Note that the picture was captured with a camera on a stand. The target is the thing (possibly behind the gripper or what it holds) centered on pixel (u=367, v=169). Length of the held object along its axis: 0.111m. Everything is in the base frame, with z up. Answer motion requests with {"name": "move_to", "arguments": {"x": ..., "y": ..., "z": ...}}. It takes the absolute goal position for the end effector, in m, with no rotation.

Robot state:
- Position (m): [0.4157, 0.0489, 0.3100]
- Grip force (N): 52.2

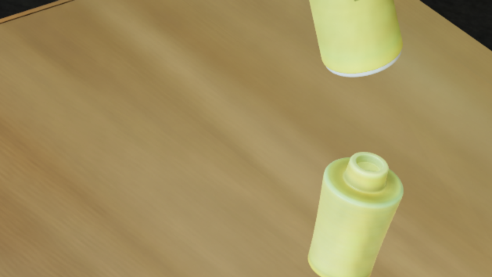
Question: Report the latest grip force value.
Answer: 52.2 N
